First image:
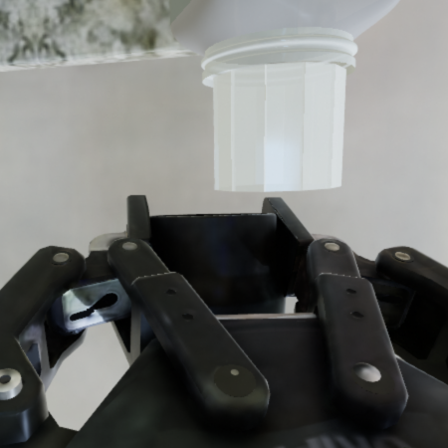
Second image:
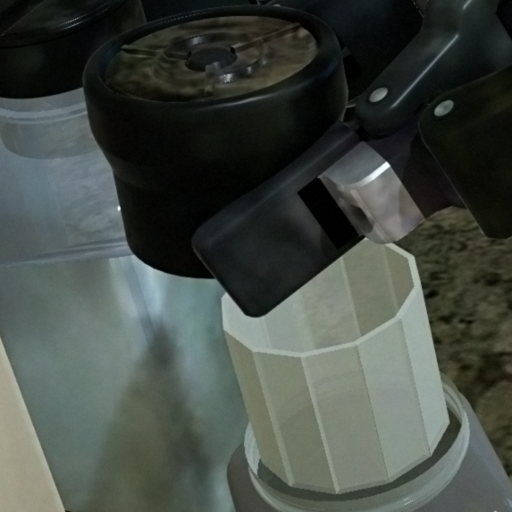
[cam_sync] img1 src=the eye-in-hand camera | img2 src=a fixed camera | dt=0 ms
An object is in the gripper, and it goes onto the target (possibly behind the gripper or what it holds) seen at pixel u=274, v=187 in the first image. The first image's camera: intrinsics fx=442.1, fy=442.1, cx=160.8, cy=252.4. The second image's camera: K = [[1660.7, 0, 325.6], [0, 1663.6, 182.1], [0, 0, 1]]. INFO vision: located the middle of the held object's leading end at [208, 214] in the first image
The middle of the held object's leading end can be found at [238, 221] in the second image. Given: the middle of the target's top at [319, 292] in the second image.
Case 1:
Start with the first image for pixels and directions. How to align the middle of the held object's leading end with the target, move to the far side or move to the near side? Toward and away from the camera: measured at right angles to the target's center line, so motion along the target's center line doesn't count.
near side
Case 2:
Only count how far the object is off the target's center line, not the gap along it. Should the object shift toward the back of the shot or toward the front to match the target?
Toward the front
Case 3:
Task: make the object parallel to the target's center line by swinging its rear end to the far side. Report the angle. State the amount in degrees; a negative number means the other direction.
+6
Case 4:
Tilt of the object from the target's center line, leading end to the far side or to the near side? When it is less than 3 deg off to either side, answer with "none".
far side
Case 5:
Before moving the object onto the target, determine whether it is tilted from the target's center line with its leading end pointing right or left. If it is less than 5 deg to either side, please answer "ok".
ok
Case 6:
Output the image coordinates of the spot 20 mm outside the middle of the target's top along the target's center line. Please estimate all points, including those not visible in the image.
[273, 245]
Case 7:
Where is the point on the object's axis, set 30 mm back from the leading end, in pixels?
[209, 297]
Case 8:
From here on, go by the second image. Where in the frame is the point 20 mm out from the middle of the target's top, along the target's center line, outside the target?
[298, 209]
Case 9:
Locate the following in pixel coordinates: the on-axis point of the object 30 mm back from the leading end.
[217, 91]
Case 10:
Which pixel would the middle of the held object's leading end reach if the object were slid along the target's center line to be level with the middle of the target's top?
[248, 257]
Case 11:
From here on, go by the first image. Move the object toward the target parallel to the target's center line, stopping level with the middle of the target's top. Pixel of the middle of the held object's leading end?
[207, 188]
